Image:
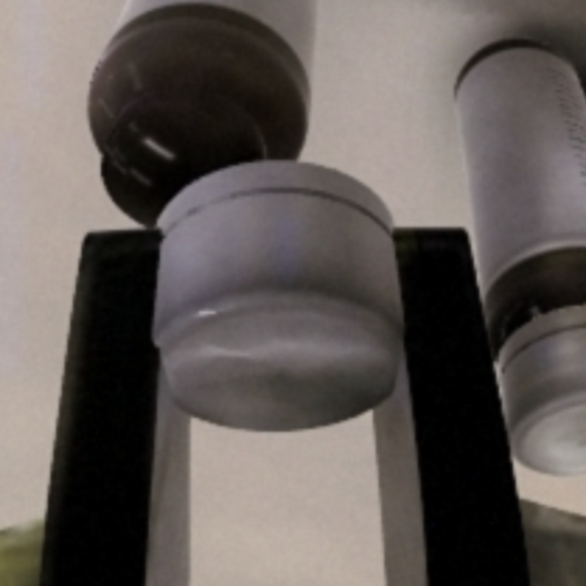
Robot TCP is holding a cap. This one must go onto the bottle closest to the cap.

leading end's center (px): [275, 245]
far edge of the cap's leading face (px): [255, 314]
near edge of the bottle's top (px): [188, 117]
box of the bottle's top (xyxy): [100, 115, 261, 238]
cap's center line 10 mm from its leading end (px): [278, 339]
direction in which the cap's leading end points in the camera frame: [-0.01, -0.80, 0.60]
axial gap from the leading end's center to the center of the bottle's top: 9 mm

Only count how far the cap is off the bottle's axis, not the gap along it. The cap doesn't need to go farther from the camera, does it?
Yes, it does.

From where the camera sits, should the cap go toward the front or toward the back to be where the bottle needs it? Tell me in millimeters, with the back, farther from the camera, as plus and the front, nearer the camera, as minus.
+3 mm

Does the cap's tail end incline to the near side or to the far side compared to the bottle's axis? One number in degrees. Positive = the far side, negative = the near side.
+2

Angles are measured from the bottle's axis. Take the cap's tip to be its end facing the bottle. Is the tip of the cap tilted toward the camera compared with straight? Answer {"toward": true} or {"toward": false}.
{"toward": true}

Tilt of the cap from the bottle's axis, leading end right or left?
left

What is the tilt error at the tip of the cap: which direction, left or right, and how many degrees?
Left, 7°

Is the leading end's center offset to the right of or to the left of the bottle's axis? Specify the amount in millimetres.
10 mm right
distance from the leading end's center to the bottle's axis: 10 mm
